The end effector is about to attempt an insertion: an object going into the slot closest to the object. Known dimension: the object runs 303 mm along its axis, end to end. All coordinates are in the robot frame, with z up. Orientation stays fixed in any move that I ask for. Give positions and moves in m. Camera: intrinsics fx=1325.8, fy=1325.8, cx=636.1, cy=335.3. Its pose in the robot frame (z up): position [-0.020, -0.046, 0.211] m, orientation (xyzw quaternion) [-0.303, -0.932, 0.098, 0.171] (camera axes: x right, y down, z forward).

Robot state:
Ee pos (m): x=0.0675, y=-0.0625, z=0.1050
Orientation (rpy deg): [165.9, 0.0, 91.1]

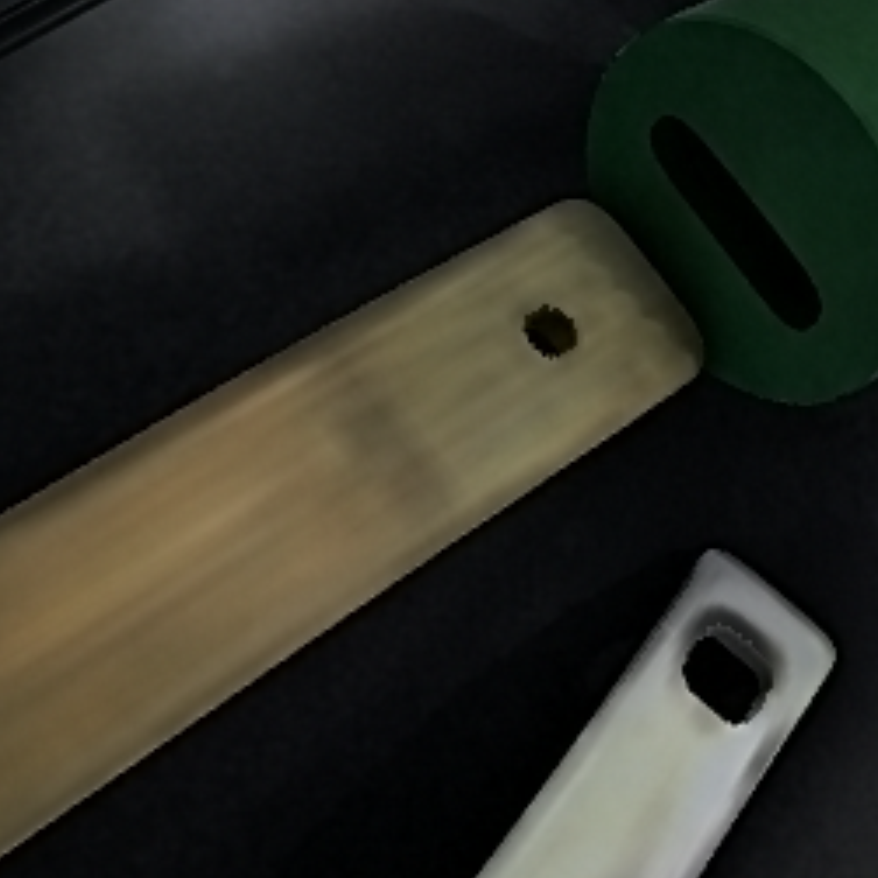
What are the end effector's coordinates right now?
x=0.0675, y=-0.0625, z=0.1050

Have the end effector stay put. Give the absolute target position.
x=0.0675, y=-0.0625, z=0.1050
